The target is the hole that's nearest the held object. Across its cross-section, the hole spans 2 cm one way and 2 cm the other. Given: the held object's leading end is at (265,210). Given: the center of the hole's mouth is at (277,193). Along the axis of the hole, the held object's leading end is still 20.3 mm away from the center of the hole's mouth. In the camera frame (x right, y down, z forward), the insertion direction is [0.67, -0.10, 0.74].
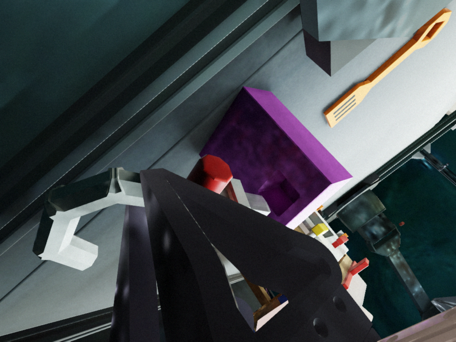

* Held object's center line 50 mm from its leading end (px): (172,195)
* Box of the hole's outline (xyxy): [257, 168, 301, 217]
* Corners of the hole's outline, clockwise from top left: (277,168), (301,196), (278,217), (257,190)
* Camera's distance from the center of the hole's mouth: 16.3 cm
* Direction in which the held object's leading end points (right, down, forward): [0.82, 0.20, 0.53]
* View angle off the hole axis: 34 degrees

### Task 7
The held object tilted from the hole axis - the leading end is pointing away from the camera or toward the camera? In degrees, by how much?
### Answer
Toward, 9 degrees

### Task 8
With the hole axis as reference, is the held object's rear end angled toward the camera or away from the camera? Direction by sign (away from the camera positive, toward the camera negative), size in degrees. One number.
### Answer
9

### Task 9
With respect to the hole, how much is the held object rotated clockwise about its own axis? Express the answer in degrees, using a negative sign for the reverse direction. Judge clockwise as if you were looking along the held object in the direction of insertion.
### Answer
0

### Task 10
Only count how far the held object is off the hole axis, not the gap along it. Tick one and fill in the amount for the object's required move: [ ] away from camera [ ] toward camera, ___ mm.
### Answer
Away from camera, 3.1 mm

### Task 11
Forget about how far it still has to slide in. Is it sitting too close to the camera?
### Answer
Yes

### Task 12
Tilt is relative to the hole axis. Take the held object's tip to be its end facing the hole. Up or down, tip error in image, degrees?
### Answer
Down 21°

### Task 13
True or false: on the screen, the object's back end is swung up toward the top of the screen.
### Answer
True
